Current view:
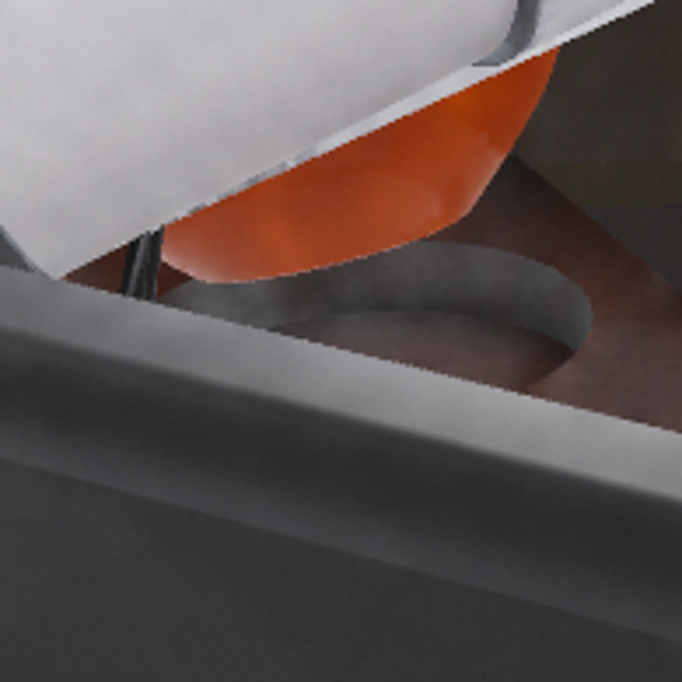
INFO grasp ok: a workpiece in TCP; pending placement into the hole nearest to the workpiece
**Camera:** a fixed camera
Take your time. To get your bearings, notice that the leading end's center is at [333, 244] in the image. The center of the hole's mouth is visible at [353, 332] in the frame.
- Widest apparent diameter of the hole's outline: 479 px
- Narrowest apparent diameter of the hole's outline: 186 px
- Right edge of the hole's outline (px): [592, 310]
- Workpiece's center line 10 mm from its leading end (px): [319, 187]
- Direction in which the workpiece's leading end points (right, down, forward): [0.25, 0.95, 0.17]
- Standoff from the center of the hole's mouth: 11.7 mm
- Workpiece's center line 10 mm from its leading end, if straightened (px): [328, 189]
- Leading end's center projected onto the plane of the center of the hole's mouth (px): [339, 308]
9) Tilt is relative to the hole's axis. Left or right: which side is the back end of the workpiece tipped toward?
Left
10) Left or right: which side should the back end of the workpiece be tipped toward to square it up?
Right
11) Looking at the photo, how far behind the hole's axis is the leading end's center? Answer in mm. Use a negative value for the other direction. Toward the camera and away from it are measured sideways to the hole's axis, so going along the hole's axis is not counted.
+10.7
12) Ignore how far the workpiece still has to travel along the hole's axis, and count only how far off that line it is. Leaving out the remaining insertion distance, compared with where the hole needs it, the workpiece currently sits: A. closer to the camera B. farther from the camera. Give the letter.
B
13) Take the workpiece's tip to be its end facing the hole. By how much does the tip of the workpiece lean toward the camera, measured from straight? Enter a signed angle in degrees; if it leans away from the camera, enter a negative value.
13°
